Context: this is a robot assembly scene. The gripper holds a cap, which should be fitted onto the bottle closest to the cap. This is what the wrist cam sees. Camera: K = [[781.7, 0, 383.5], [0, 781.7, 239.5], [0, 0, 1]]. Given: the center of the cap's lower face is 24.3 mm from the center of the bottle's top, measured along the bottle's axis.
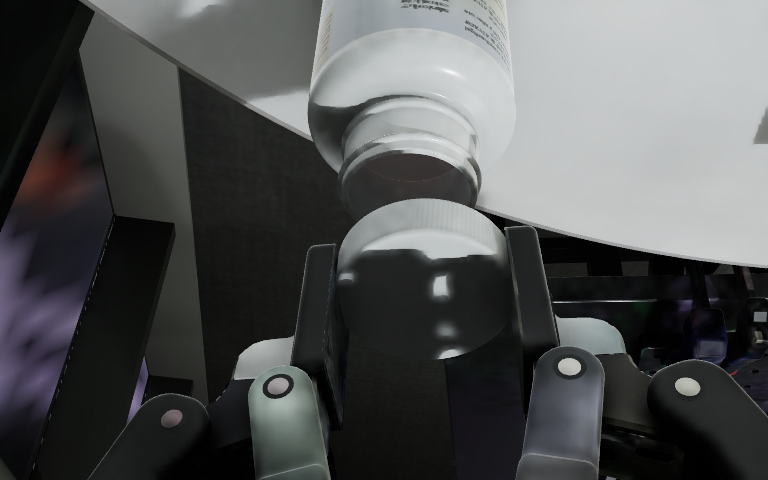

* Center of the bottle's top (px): (409,197)
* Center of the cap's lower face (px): (424,267)
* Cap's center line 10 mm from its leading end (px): (424,297)
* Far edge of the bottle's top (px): (408,240)
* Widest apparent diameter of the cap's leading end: 175 px
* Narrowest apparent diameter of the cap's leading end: 129 px
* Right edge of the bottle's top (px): (478,198)
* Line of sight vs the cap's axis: 42°
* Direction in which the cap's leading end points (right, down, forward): [0.04, -0.64, 0.76]
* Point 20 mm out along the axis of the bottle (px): (407,260)
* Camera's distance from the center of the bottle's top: 19.9 cm
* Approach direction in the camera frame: [0.04, -0.79, 0.62]
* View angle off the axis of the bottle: 49°
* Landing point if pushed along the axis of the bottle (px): (425,189)
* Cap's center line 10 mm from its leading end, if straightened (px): (424,303)
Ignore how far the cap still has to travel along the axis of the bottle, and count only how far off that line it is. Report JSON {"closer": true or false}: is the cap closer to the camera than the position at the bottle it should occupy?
{"closer": true}
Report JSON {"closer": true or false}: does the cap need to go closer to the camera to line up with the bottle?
{"closer": false}
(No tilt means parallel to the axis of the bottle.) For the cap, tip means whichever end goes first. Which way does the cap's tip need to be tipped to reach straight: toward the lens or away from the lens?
Toward the lens, by 12°.
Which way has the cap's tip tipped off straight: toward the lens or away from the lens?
Away from the lens, by 12°.
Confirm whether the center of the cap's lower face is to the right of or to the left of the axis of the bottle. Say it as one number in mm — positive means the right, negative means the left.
+4
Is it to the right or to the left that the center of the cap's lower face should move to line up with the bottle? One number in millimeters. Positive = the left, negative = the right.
+4
